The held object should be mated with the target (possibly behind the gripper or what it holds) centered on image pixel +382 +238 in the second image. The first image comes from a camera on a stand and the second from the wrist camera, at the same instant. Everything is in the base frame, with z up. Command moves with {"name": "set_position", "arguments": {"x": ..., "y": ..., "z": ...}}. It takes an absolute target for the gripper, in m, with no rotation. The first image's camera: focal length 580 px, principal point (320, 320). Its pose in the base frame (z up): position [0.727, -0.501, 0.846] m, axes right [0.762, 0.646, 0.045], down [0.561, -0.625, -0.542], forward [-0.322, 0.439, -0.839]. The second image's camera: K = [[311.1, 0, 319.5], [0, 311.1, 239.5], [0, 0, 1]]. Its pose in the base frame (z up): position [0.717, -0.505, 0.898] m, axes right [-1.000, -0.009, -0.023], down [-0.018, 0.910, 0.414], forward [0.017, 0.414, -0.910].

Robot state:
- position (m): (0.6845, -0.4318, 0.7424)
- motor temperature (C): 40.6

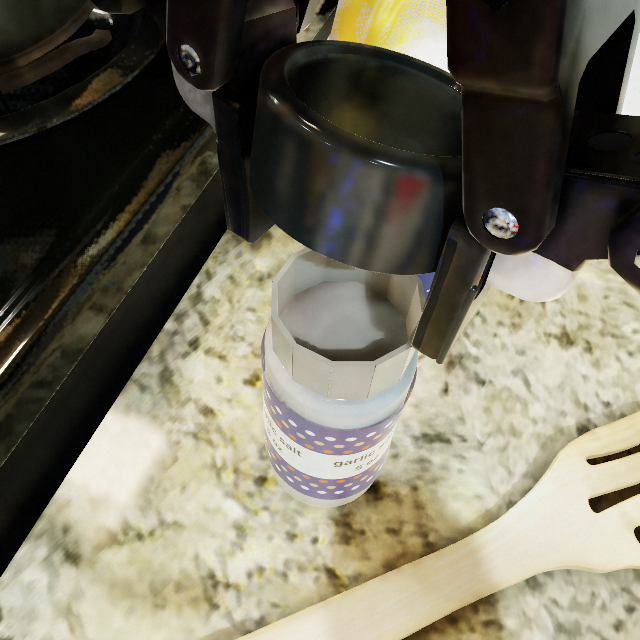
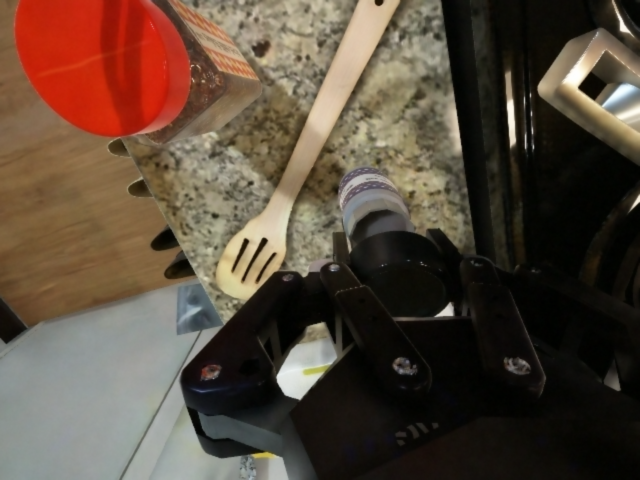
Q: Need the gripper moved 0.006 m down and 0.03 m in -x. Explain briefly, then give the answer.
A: Now at (0.6845, -0.4318, 0.7424)
Move by (-0.0300, 0.0000, -0.0060)
x: 0.6845 - 0.0300 = 0.6545
y: -0.4318 + 0.0000 = -0.4318
z: 0.7424 - 0.0060 = 0.7364
Final answer: {"name": "set_position", "arguments": {"x": 0.6545, "y": -0.4318, "z": 0.7364}}
